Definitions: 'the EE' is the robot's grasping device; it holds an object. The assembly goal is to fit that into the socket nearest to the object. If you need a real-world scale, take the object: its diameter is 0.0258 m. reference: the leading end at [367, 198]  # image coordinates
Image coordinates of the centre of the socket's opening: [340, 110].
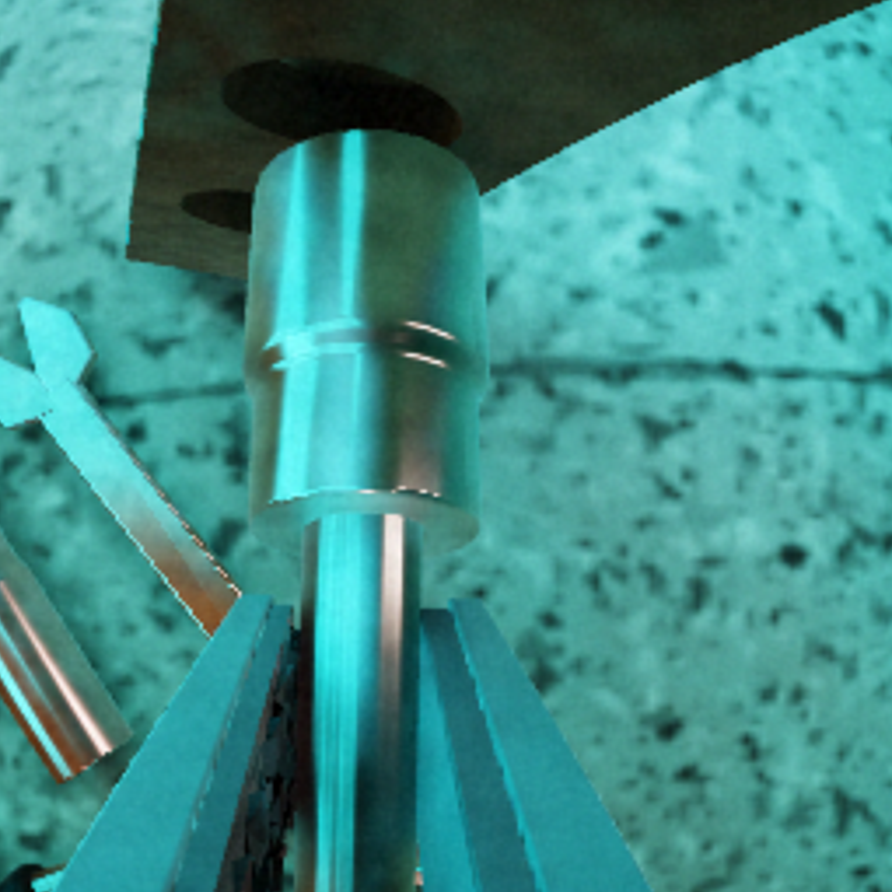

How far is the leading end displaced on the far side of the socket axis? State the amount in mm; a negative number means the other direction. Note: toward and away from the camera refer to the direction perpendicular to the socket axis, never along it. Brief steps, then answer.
Leading end at [367, 198], socket at [340, 110]
Gap along the axis ≈ 9.8 mm
Pushed straight in, it lands at [381, 125]
Its miss has a component of 7.7 px farther from the camera
Scale that way ≈ 3.03 px/mm
Offset = 7.7 / 3.03 = 2.5 mm
So: 2.5
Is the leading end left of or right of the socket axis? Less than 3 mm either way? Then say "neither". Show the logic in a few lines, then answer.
Leading end at [367, 198], socket at [340, 110]
Gap along the axis ≈ 9.8 mm
Pushed straight in, it lands at [381, 125]
Its miss has a component of 42.8 px right
Scale that way ≈ 8.64 px/mm
Offset = 42.8 / 8.64 = 5.0 mm
So: Right
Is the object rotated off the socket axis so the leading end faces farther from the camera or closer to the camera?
Farther
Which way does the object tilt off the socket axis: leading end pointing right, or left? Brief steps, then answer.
Leading end at [367, 198]
50 mm back along its center line: [363, 609]
If it were straight, that would be at [293, 610]
The difference has a component of 58.7 px right
At about 9.26 px/mm, that's 58.7 / 9.26 = 6.3 mm
Its back end leans asin(6.3 / 50) = 7° that way, so its leading end points left
So: Left
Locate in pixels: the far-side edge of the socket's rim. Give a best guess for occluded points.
[335, 149]
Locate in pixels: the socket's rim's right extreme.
[462, 134]
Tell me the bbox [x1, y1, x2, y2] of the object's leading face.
[255, 126, 479, 258]
